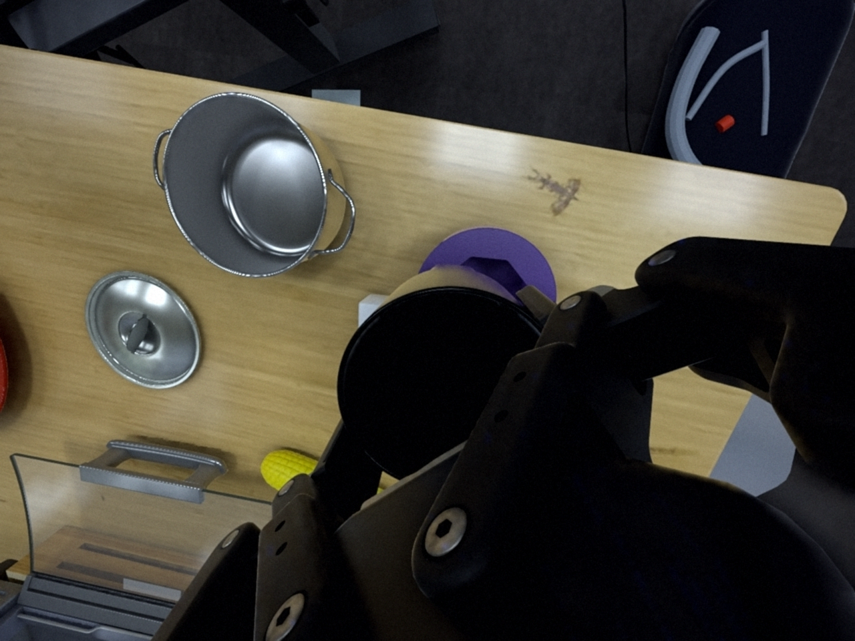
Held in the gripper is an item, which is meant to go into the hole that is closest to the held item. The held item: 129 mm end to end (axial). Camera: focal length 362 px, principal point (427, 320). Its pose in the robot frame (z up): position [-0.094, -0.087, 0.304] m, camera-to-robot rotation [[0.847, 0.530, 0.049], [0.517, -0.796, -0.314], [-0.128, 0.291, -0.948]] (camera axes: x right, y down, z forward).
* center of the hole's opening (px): (483, 300)
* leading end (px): (450, 302)
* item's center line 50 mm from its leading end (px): (450, 325)
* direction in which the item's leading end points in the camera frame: [0.06, -0.30, 0.95]
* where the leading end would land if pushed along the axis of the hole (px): (452, 295)

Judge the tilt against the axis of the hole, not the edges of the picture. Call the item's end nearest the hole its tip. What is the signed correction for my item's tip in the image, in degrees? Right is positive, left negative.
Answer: 4°

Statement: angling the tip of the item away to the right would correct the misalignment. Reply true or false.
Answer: true

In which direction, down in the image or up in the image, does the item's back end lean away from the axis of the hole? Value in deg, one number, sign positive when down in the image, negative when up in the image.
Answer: 0

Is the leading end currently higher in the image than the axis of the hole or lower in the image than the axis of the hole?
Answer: higher

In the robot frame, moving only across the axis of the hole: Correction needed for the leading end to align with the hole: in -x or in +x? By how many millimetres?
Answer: +x, 20.6 mm

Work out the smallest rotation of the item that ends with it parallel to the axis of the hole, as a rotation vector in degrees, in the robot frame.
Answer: [2, -3, 0]

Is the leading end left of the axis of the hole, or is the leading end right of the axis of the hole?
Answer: left
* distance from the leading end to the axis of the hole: 22.5 mm
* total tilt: 4°
